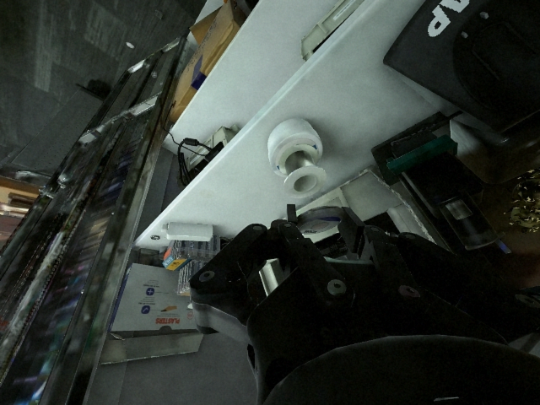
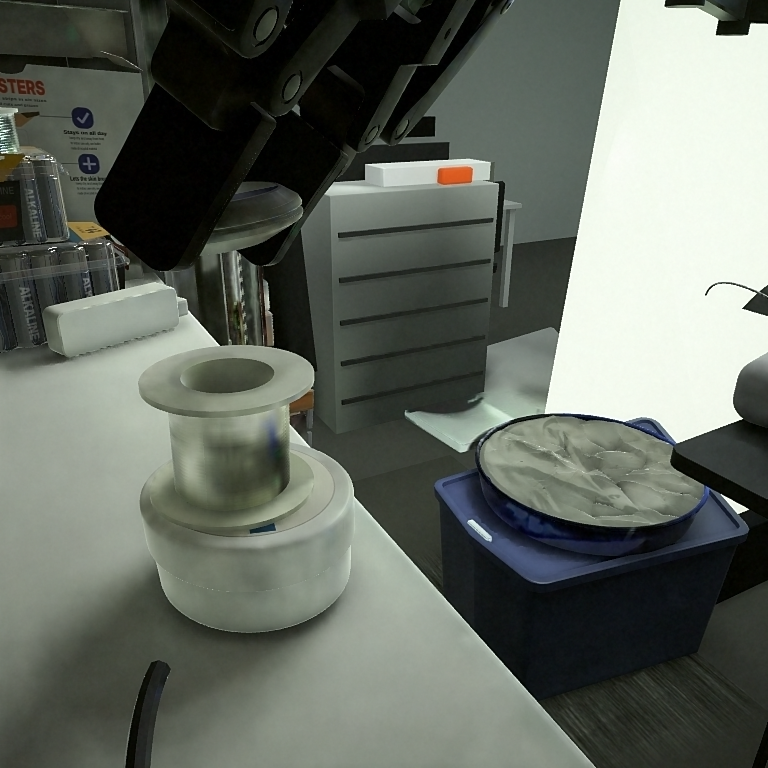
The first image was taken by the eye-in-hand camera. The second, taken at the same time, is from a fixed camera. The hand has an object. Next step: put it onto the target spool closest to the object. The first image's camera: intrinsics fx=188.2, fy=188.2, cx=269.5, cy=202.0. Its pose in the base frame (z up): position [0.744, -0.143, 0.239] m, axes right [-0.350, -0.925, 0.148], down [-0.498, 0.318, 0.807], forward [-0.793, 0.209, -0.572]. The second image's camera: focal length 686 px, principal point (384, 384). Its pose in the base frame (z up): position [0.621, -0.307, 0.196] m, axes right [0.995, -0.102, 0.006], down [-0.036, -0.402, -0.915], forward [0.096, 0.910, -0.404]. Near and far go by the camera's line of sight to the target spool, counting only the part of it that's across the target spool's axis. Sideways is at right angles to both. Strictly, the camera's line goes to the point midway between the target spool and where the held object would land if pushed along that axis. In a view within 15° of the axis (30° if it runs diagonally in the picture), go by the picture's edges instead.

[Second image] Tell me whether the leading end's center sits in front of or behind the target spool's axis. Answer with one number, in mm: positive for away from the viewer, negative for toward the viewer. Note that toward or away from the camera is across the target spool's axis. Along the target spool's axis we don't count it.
0

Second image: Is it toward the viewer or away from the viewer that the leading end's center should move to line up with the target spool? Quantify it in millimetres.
0 mm

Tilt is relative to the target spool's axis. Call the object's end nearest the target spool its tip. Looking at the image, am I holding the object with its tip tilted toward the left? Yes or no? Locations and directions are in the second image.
No

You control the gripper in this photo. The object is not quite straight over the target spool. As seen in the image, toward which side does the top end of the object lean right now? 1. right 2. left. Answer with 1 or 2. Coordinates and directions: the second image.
2

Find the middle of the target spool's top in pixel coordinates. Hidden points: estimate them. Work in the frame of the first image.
(305, 184)

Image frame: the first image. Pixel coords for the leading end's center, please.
(315, 214)

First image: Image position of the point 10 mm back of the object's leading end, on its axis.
(319, 224)

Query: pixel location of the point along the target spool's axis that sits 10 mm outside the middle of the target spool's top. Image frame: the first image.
(308, 192)

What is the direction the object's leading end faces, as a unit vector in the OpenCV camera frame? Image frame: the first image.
[-0.18, -0.85, 0.49]

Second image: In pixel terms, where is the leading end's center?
(214, 242)

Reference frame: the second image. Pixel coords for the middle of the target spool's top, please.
(227, 374)

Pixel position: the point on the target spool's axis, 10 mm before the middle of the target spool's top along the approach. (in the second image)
(223, 337)

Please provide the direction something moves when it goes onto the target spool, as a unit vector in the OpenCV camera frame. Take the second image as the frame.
[-0.01, 0.91, 0.40]

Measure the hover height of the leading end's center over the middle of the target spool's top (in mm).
34 mm

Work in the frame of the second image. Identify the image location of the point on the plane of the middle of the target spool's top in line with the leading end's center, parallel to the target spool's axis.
(226, 374)

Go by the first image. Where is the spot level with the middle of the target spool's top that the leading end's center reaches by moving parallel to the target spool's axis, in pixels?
(305, 184)
